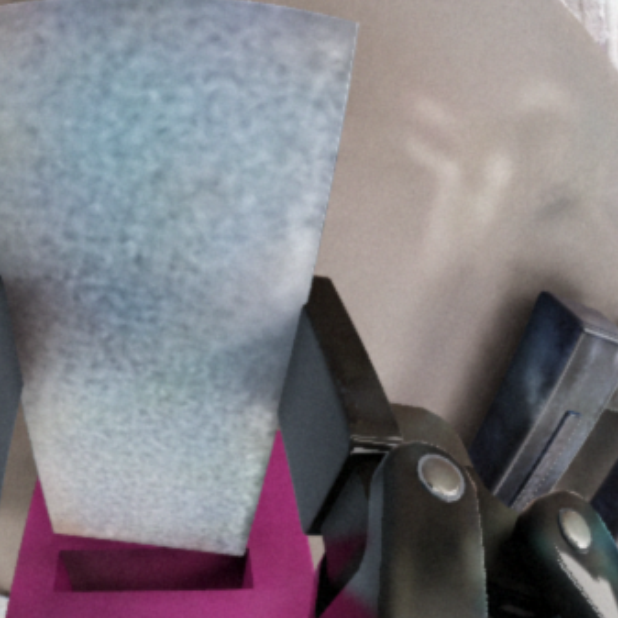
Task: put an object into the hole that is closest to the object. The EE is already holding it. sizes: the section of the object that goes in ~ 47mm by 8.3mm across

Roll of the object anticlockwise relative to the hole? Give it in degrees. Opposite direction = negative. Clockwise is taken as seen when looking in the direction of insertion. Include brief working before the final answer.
Across its leading end, its midline runs from (57, 521) to (244, 543)
Matched to the hole, that would run from (55, 530) to (243, 534)
So it's rolled about 7° clockwise
So: -7
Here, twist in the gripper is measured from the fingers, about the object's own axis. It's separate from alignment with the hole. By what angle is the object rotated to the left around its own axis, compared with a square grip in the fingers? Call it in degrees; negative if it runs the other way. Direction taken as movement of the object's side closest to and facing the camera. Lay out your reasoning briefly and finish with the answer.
Across its leading end, its midline runs from (57, 521) to (244, 543)
Square in the fingers, that would run from (54, 533) to (243, 531)
So it's rolled about 9° to the left
So: 9
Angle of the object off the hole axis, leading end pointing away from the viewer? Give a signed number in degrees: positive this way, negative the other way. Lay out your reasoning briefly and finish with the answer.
Leading end at (149, 532)
50 mm back along its center line: (151, 356)
If it were straight, that would be at (133, 348)
The difference has a component of 8.7 px toward the viewer
At about 2.76 px/mm, that's 8.7 / 2.76 = 3.2 mm
Its rear end leans asin(3.2 / 50) = 4° that way, so its leading end points away from the viewer
So: 4
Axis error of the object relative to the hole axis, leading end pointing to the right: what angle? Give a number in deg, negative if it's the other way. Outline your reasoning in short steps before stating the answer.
Leading end at (149, 532)
50 mm back along its center line: (151, 356)
If it were straight, that would be at (133, 348)
The difference has a component of 16.6 px to the right
At about 5.83 px/mm, that's 16.6 / 5.83 = 2.8 mm
Its rear end leans asin(2.8 / 50) = 3° that way, so its leading end points to the left
So: -3
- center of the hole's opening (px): (152, 569)
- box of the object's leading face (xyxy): [53, 508, 244, 557]
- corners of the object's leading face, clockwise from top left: (61, 508), (244, 529), (243, 557), (53, 534)
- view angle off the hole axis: 36°
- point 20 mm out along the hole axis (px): (148, 519)
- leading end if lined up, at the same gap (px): (149, 537)
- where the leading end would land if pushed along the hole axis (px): (152, 564)
